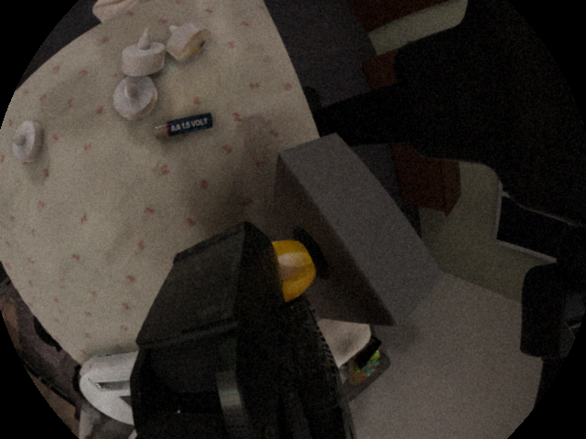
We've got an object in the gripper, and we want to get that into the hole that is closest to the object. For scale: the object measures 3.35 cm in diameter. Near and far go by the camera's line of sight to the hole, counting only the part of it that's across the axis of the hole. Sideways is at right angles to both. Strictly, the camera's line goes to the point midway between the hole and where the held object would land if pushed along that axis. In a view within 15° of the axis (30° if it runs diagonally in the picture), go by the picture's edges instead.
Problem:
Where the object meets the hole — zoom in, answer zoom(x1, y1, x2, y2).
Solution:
zoom(280, 190, 380, 290)
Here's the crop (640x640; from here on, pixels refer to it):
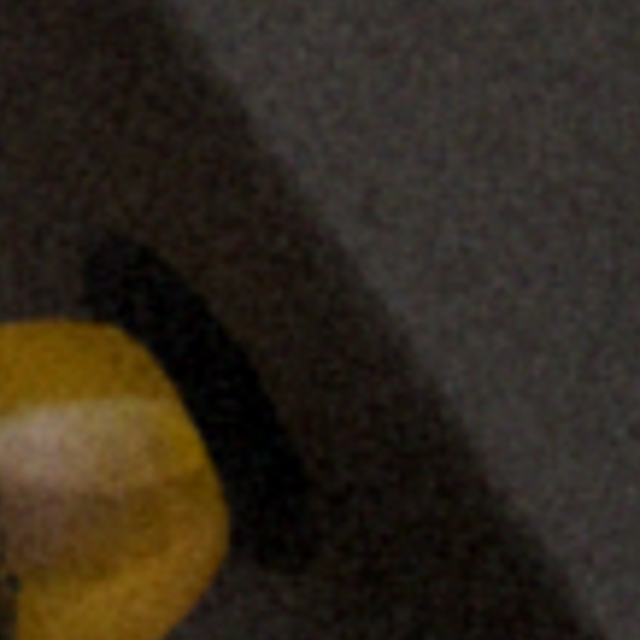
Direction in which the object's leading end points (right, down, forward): [0.90, -0.43, 0.01]
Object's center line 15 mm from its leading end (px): [37, 504]

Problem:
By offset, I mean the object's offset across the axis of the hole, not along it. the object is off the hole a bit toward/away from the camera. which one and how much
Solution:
toward, 10.0 mm

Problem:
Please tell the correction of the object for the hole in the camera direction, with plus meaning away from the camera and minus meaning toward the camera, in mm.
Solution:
+10.0 mm
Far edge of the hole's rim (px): [144, 439]
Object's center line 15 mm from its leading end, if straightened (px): [47, 520]
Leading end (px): [196, 430]
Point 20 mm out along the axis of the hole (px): [8, 518]
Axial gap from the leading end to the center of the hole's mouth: 4.0 mm
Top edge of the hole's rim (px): [87, 240]

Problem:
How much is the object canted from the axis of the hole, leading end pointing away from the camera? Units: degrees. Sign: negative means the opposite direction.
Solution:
-18

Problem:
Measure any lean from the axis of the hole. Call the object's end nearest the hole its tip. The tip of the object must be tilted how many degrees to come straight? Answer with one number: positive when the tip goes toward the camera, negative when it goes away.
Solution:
-18°
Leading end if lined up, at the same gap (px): [156, 430]

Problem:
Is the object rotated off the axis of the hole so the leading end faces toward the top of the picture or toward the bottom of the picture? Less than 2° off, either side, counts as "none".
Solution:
Down

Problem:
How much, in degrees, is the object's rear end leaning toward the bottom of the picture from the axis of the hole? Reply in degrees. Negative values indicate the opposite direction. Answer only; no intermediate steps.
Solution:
-6
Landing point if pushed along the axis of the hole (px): [233, 406]
